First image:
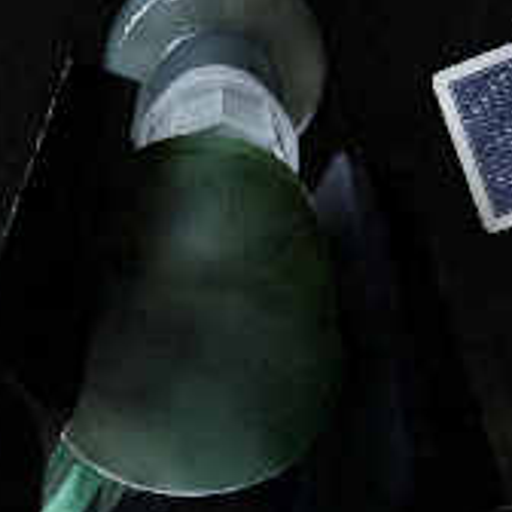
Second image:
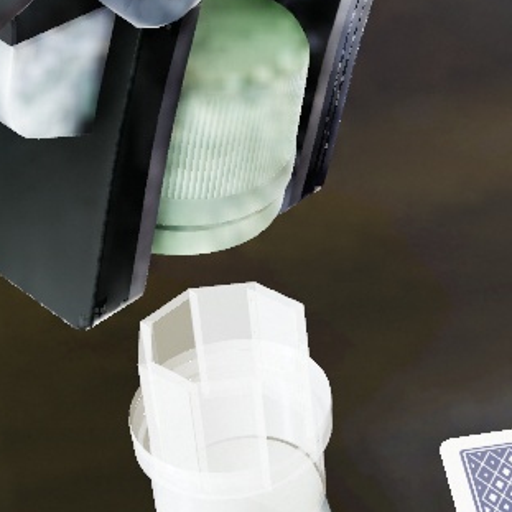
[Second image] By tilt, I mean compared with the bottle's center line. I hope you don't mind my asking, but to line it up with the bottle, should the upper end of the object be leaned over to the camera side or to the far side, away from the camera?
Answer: Far side
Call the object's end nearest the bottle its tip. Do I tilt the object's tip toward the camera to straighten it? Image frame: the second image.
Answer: Yes.
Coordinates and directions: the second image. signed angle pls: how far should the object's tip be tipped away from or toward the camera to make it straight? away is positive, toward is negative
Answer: -6°
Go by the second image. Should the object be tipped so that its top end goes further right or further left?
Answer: left
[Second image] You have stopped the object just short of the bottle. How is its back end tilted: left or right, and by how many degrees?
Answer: Right, 12°
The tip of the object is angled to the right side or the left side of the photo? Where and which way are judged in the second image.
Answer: It is angled to the left side.
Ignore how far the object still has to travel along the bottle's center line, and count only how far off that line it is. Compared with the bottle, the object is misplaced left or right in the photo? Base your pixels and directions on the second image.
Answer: Left
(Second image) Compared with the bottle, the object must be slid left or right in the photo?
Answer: Right
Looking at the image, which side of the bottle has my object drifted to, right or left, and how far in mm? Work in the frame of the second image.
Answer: Left, 3.9 mm
